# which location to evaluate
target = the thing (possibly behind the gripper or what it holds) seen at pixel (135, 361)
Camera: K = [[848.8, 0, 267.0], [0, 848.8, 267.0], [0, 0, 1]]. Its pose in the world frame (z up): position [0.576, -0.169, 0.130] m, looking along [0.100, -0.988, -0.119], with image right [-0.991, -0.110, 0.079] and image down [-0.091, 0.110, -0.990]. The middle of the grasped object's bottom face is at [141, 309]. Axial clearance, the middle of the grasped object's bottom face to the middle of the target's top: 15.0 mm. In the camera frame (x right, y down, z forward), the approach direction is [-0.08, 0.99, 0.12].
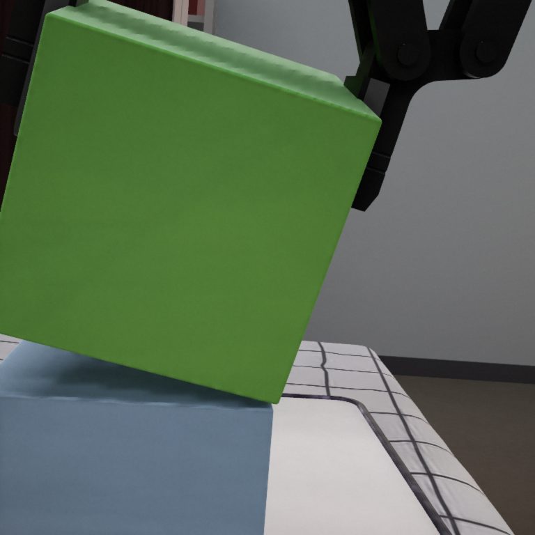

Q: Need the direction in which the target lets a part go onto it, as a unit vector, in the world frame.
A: [0.00, 0.00, -1.00]
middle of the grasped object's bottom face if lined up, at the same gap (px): [139, 307]
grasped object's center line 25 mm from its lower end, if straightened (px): [147, 216]
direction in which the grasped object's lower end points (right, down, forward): [-0.31, 0.90, 0.31]

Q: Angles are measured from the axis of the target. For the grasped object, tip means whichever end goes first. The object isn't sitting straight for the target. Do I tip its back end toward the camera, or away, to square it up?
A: Away

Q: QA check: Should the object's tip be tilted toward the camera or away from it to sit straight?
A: The tip should be tilted 14° toward the camera.
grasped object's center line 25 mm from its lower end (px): [167, 223]

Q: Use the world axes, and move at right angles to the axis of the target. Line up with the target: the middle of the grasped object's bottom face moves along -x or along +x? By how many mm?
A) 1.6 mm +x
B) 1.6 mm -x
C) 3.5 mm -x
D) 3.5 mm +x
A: A
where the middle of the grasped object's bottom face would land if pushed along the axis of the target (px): [138, 364]

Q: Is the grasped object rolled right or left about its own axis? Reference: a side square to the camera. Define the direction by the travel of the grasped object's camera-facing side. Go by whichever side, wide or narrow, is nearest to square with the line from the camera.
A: right

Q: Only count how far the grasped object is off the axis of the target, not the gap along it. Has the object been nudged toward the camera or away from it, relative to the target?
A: Toward it

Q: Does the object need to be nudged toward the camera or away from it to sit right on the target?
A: Away from it

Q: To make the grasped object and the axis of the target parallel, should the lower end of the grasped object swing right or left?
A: right

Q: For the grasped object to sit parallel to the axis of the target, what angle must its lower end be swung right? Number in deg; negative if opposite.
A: 12

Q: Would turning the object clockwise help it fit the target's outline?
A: Yes.

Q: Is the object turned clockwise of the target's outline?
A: No.
